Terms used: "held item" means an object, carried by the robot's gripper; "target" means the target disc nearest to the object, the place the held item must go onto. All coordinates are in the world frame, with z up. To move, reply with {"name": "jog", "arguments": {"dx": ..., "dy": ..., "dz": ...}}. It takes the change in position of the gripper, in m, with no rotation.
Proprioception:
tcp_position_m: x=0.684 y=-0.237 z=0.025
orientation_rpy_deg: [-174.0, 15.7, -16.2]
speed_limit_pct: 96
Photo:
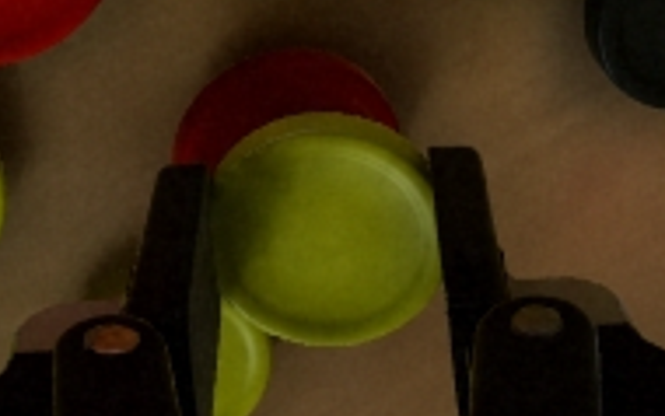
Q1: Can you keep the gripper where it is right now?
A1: {"name": "jog", "arguments": {"dx": 0.000, "dy": 0.000, "dz": 0.000}}

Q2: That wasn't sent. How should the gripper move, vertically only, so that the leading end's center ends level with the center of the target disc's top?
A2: {"name": "jog", "arguments": {"dx": 0.000, "dy": 0.000, "dz": -0.012}}

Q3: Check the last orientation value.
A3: [-174.0, 15.7, -16.2]
